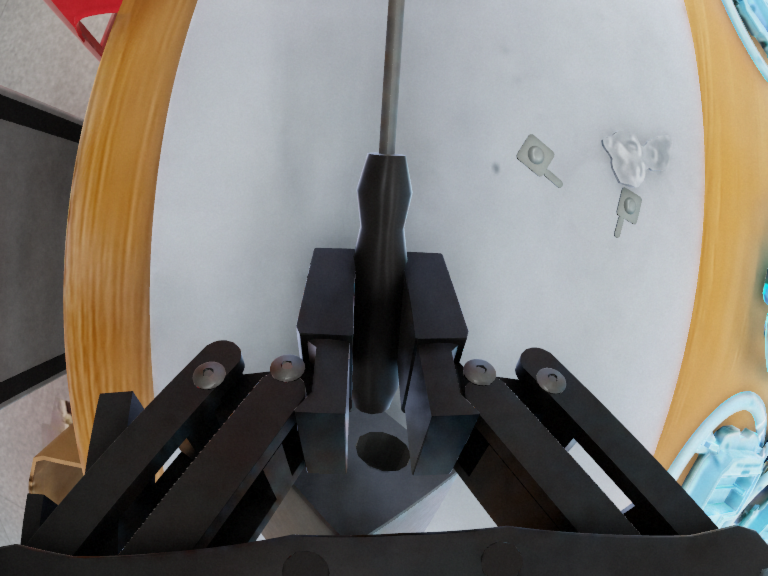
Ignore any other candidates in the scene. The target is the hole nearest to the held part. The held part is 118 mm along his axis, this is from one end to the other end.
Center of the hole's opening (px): (383, 450)
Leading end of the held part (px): (371, 404)
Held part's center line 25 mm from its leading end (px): (378, 298)
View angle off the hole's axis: 48 degrees
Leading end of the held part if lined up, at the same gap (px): (396, 414)
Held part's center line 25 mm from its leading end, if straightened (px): (404, 297)
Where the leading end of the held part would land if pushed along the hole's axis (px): (360, 441)
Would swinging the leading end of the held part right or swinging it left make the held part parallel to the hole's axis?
Left
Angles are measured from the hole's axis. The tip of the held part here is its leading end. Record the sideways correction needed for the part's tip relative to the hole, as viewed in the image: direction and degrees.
Left, 10°
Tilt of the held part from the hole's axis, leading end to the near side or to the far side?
Far side
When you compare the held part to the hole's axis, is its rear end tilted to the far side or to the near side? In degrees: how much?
Near side, 7 degrees
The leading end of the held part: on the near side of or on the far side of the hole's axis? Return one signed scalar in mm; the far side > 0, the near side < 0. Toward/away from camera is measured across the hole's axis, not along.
1
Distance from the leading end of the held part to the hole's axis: 6 mm
